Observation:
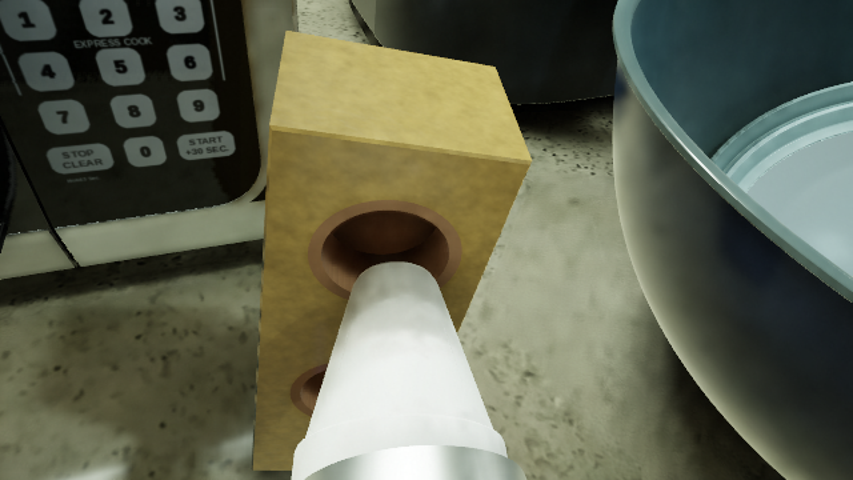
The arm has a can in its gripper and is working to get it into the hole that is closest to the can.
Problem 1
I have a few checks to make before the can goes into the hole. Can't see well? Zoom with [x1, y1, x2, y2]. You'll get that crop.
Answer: [250, 110, 590, 450]
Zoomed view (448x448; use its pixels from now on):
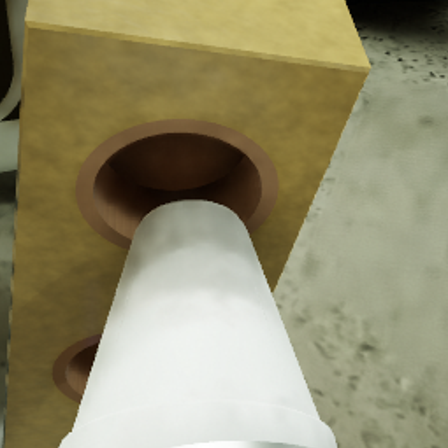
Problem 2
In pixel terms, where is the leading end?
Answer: (190, 224)
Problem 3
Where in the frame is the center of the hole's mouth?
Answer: (178, 194)
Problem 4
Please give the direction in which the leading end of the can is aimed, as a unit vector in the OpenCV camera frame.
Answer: [-0.07, -0.73, 0.68]
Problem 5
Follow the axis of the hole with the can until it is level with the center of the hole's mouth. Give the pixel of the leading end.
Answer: (189, 208)
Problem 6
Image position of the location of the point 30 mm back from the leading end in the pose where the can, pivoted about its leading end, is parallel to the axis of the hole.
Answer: (203, 387)
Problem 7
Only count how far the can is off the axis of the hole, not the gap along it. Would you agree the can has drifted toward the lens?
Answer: No
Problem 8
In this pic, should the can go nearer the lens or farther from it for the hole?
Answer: Nearer
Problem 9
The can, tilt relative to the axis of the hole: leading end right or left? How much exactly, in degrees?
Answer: Right, 2°
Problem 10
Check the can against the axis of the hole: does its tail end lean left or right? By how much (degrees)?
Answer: Left, 2°
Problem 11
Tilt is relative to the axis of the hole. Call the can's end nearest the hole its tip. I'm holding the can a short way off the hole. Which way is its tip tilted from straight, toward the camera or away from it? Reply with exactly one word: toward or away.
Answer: toward
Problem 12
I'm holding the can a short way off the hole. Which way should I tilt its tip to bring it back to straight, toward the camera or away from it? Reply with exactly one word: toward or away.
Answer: away
